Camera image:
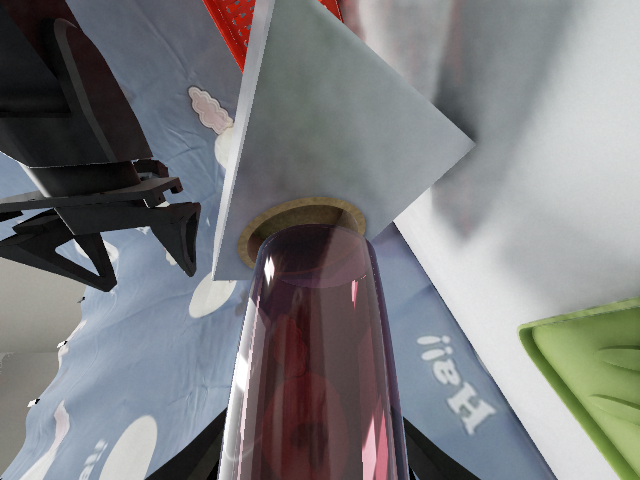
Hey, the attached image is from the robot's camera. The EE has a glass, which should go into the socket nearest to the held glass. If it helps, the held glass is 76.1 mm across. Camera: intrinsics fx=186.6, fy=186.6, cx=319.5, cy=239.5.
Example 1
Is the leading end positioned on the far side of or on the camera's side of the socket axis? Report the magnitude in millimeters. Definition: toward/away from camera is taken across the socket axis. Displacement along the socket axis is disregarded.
1 mm to the far side

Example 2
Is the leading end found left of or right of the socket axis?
right

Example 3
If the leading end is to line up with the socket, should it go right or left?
left

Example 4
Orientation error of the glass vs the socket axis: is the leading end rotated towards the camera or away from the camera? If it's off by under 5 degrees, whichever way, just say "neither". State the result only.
away

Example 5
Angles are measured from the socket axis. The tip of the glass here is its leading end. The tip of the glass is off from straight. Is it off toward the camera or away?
away

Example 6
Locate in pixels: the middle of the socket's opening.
(305, 245)

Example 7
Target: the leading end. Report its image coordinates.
(317, 263)

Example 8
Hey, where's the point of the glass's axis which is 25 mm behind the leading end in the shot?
(316, 300)

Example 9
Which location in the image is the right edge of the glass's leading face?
(375, 260)

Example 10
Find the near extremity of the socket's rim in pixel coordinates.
(294, 207)

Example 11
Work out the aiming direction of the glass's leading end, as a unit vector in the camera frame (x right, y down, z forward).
[0.00, -0.76, 0.64]

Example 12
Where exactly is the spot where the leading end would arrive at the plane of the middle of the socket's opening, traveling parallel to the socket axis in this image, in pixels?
(311, 244)
